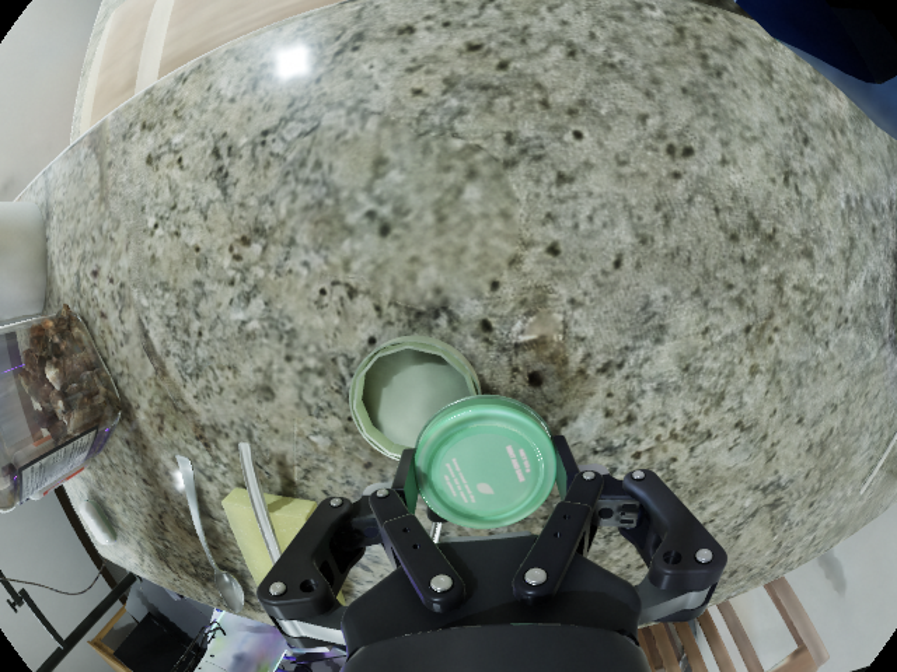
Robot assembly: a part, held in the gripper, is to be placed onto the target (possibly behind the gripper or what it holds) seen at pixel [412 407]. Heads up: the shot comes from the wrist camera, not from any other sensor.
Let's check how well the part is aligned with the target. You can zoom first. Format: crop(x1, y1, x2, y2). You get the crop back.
crop(260, 232, 700, 672)
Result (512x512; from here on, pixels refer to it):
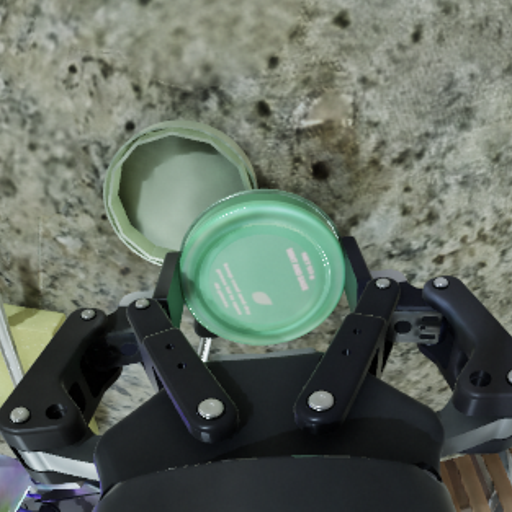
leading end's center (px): (261, 265)
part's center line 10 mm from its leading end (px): (262, 277)
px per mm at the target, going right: 2.4
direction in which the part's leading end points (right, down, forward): [0.07, -0.18, 0.98]
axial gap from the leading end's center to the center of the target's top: 3.1 mm
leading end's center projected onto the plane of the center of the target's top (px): (261, 262)
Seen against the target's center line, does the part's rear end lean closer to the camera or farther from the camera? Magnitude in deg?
2° closer
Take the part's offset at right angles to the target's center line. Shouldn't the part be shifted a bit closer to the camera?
Yes
